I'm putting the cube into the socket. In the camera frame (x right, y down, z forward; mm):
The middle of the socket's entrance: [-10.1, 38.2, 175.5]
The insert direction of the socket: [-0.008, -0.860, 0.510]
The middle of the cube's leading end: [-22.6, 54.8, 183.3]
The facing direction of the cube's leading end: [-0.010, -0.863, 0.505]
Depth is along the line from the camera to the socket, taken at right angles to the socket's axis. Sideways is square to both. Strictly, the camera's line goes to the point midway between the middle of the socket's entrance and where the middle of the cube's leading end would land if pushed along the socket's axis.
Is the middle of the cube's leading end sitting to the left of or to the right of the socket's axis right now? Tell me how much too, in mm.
left, 11.2 mm

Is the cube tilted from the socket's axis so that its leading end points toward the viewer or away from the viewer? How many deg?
0°

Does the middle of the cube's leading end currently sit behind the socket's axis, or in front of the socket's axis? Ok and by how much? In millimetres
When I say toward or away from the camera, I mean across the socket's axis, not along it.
behind, 16.2 mm
